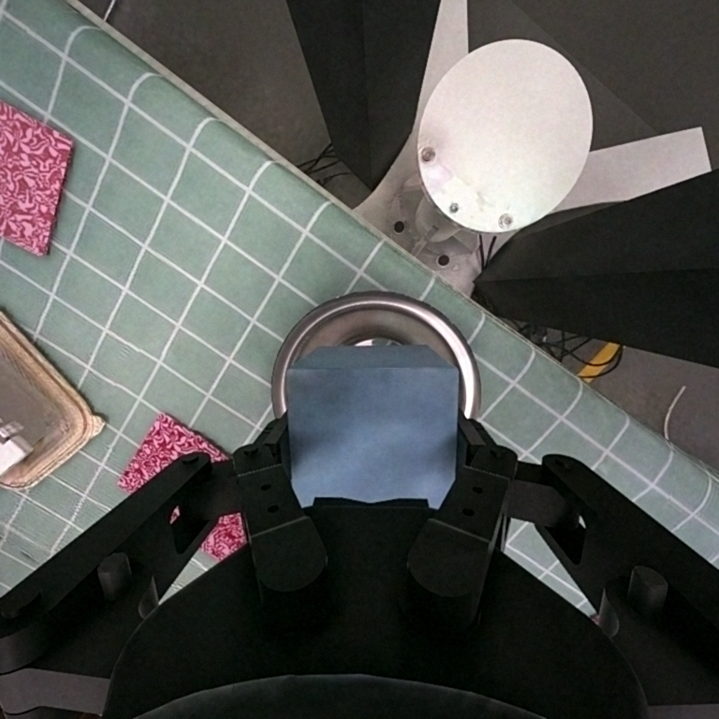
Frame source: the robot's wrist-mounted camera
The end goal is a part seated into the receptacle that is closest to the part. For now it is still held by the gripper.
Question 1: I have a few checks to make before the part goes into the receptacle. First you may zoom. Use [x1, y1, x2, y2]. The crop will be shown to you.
[190, 200, 520, 530]
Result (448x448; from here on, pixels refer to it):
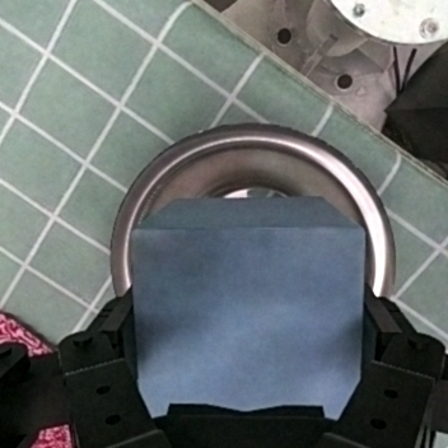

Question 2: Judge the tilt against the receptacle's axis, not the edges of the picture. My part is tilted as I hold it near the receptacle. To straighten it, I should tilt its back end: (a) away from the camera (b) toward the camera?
a

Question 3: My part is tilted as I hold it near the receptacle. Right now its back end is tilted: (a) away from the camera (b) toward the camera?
b

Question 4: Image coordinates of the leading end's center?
(249, 273)

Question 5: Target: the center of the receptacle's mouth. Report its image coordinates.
(250, 269)

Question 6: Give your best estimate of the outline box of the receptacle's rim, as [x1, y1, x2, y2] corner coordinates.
[114, 128, 389, 390]

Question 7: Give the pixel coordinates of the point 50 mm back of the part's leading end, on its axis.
(248, 319)

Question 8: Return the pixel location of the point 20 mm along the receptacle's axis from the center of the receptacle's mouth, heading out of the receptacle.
(250, 285)

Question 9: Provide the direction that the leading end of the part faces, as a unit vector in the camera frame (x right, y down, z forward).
[0.05, -0.18, 0.98]

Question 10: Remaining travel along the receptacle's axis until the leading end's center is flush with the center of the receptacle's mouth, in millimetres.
5.9 mm

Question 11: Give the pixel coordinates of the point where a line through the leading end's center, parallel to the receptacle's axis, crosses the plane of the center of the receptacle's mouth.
(249, 269)

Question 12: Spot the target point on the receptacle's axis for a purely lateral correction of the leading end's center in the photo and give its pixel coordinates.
(250, 273)
